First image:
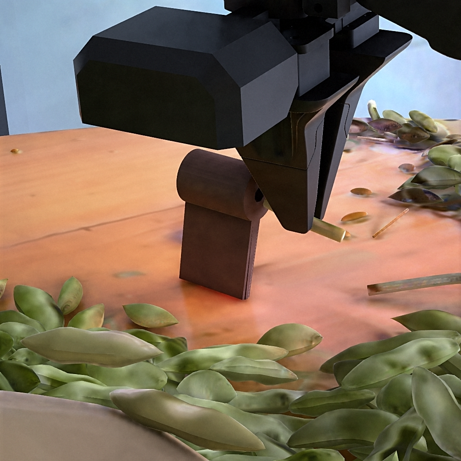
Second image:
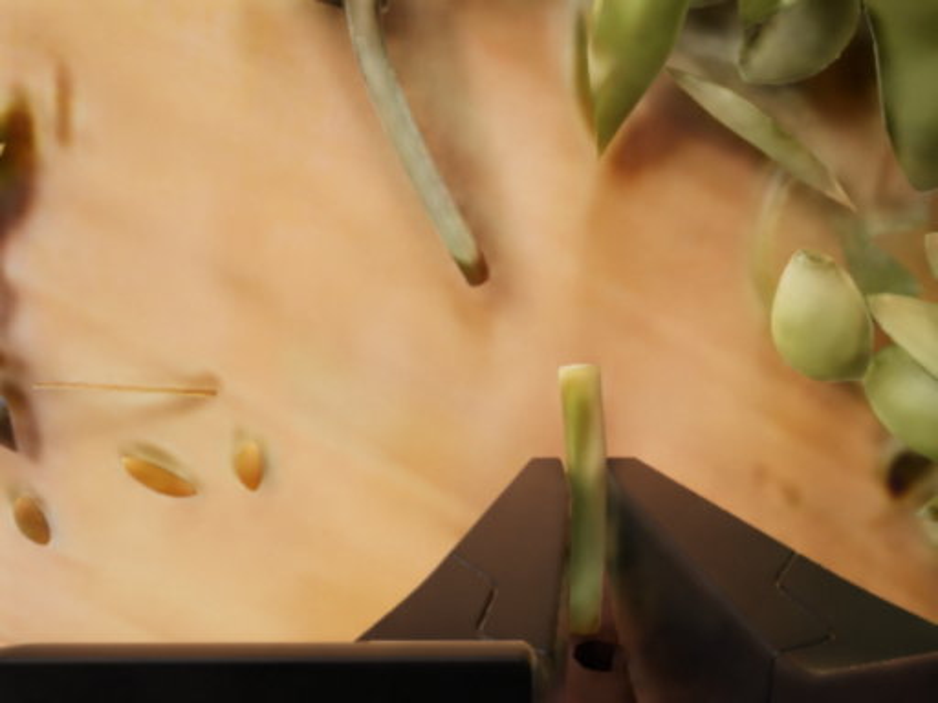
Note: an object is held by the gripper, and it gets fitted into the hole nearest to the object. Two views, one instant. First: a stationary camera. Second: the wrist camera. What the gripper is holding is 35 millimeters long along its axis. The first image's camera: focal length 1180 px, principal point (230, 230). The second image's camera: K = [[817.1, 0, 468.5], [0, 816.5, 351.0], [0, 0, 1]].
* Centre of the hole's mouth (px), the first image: (259, 194)
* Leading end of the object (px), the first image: (266, 200)
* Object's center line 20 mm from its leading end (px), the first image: (310, 221)
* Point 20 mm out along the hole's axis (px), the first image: (302, 206)
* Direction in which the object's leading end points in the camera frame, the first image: [-0.83, -0.40, 0.38]
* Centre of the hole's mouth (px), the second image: (599, 655)
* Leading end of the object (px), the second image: (580, 627)
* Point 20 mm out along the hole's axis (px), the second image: (614, 516)
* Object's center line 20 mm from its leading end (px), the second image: (580, 478)
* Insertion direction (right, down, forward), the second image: [-0.04, 0.95, 0.30]
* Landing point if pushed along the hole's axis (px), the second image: (579, 638)
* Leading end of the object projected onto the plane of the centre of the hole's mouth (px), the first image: (263, 199)
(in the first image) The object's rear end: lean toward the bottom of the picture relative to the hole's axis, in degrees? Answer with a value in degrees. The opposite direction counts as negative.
+8
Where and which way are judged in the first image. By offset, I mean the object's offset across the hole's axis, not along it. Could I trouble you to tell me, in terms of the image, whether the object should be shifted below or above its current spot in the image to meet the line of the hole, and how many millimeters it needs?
Above, 1.7 mm
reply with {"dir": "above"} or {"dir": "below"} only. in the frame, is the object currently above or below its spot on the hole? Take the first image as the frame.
{"dir": "below"}
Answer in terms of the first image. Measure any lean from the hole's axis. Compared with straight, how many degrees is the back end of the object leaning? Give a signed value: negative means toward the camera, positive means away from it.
+9°
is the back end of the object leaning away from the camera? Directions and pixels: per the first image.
yes
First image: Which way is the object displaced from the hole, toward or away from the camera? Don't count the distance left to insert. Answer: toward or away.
away
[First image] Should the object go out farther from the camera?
No
